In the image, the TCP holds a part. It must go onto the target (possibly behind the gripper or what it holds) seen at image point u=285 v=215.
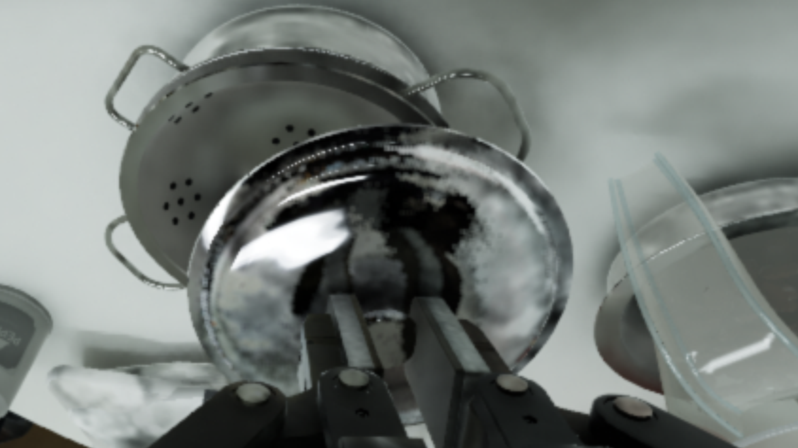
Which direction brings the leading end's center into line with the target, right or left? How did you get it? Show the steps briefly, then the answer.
Leading end at (373, 296), target at (285, 215)
Gap along the axis ≈ 26.5 mm
Pushed straight on, it lands at (375, 225)
Its miss has a component of 90.3 px right
Scale that way ≈ 3.5 px/mm
Offset = 90.3 / 3.5 = 25.8 mm
So: left

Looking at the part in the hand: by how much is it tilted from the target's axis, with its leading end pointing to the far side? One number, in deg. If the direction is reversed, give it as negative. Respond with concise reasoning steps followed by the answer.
Leading end at (373, 296)
10 mm back along its center line: (379, 321)
If it were straight, that would be at (372, 327)
The difference has a component of 5.5 px to the near side
At about 2.47 px/mm, that's 5.5 / 2.47 = 2.2 mm
Its tail end leans asin(2.2 / 10) = 13° that way, so its leading end points to the far side
So: 13

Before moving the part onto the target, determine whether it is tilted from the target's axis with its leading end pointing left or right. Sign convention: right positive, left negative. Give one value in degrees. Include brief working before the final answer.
Leading end at (373, 296)
10 mm back along its center line: (379, 321)
If it were straight, that would be at (372, 327)
The difference has a component of 5.4 px right
At about 4.13 px/mm, that's 5.4 / 4.13 = 1.3 mm
Its tail end leans asin(1.3 / 10) = 7° that way, so its leading end points left
So: -7
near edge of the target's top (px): (289, 62)
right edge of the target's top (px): (465, 231)
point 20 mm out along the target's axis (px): (277, 266)
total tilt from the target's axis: 15 deg
